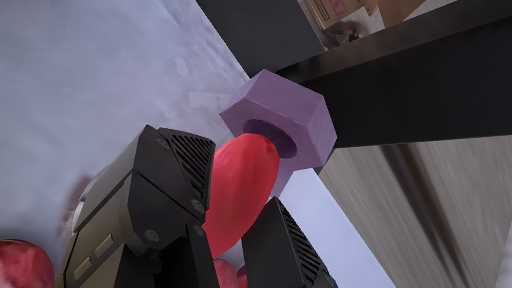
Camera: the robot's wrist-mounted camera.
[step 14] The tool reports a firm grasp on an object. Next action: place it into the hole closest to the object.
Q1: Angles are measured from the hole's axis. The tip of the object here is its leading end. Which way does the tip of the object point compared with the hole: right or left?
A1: Right
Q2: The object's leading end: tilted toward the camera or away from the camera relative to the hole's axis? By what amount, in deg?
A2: 13° toward
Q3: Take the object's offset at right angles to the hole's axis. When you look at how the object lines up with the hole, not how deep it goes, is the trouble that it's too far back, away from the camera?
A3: No
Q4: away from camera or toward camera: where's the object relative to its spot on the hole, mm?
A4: toward camera, 9.5 mm
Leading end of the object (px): (267, 140)
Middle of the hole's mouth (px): (269, 139)
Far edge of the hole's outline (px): (262, 151)
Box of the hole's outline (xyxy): [242, 119, 297, 158]
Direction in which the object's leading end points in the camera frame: [0.59, -0.78, 0.22]
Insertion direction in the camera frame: [0.47, -0.77, 0.43]
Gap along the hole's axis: 5.8 mm
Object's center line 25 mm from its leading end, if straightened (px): (244, 178)
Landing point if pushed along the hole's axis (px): (272, 132)
